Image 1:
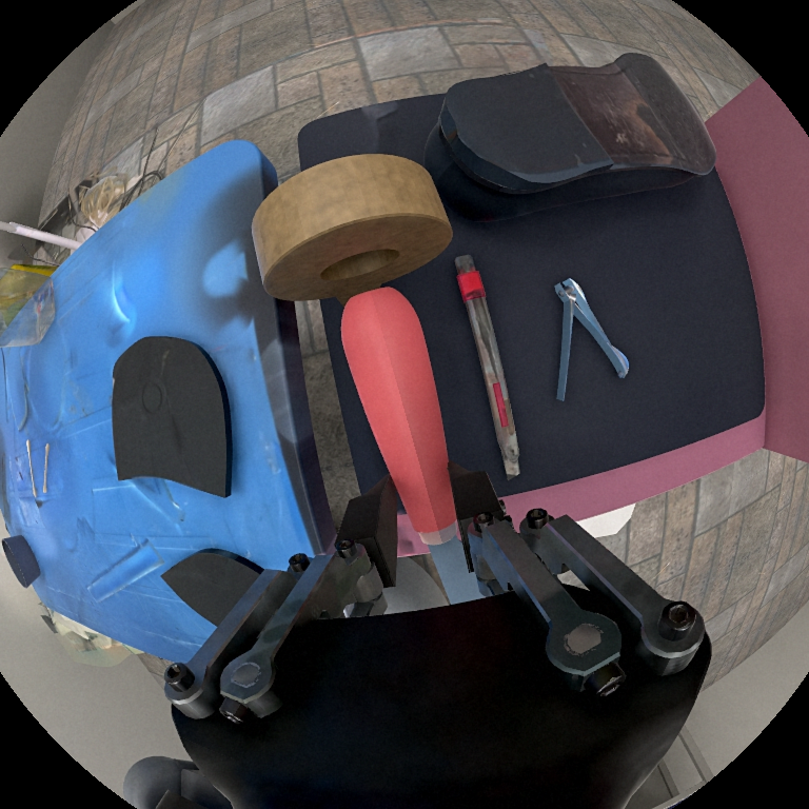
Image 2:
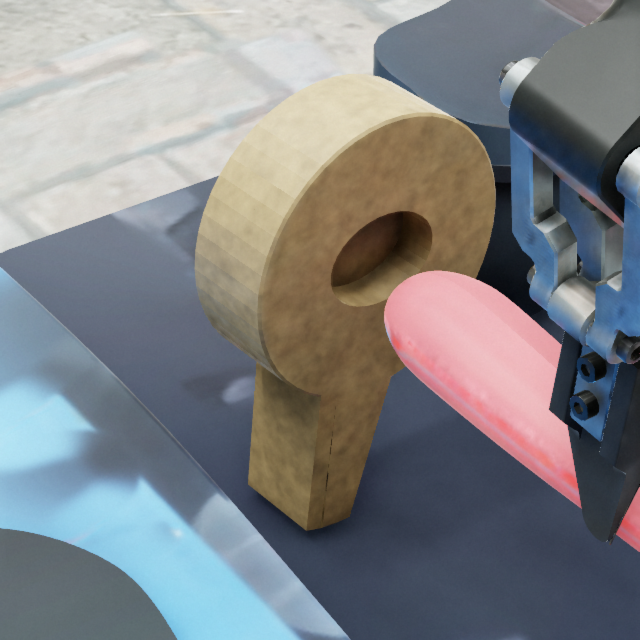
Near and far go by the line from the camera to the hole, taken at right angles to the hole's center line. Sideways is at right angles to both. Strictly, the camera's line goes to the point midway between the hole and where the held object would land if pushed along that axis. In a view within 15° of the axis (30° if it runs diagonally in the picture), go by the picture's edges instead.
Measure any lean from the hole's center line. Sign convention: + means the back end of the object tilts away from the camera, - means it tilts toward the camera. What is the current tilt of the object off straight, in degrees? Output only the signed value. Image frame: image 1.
+4.8
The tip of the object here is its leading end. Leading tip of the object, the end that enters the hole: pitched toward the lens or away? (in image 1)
Toward the lens
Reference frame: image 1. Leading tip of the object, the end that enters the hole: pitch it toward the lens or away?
Away
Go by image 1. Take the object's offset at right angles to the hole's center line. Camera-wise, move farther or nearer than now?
Nearer
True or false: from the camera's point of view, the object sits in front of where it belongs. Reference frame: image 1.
False
